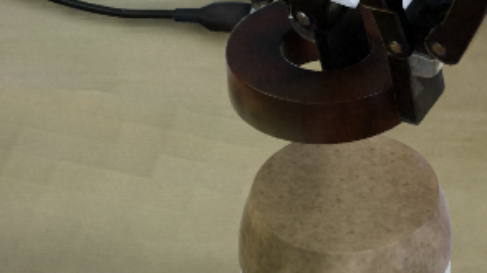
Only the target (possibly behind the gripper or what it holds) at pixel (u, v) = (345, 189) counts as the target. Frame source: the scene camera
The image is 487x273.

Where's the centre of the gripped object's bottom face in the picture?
(328, 85)
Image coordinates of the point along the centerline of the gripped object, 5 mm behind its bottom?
(328, 75)
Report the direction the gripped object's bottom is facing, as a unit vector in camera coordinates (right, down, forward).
[-0.02, 0.87, 0.49]
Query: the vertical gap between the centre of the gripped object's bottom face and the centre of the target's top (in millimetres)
63 mm
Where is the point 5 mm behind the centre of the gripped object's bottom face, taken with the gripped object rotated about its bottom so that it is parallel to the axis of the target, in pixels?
(328, 75)
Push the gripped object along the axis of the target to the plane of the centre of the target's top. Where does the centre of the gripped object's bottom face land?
(329, 210)
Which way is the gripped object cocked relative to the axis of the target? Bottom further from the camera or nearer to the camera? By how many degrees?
nearer, 4°
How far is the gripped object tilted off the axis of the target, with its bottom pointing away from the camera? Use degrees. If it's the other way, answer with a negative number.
-4
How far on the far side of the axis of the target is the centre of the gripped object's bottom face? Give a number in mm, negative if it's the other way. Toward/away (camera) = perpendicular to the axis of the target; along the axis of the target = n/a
-12
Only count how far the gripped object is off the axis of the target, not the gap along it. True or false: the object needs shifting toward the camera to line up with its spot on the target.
False
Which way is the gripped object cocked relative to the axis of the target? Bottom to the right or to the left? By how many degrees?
right, 2°
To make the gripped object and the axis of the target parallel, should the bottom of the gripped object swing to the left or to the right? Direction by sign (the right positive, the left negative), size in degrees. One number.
-2
